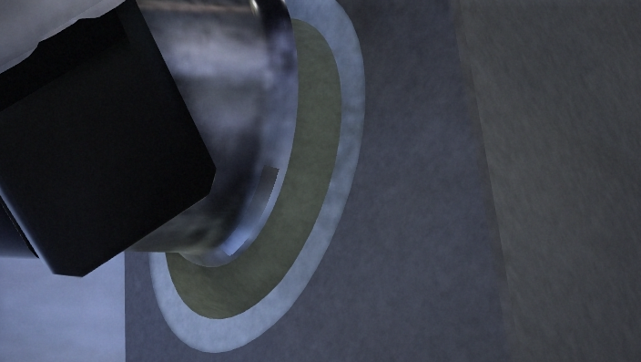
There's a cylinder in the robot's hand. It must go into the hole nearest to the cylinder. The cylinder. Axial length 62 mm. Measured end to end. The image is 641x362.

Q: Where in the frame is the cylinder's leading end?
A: (219,113)
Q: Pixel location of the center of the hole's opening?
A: (243,166)
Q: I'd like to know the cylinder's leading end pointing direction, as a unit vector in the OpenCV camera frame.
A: [0.83, 0.02, 0.55]
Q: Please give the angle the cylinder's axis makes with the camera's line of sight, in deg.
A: 63 degrees
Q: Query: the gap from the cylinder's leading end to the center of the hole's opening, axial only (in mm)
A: 5 mm
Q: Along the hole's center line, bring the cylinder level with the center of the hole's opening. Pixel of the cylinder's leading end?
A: (253,123)
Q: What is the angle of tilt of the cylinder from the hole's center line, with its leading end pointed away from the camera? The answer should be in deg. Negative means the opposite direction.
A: -1
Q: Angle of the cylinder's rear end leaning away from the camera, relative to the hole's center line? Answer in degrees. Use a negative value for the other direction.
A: 1
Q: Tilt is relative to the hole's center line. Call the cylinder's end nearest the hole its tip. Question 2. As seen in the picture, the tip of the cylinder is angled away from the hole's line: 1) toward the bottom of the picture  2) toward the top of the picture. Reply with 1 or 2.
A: 2
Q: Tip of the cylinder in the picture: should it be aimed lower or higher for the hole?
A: lower
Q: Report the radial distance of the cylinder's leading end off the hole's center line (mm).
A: 6 mm
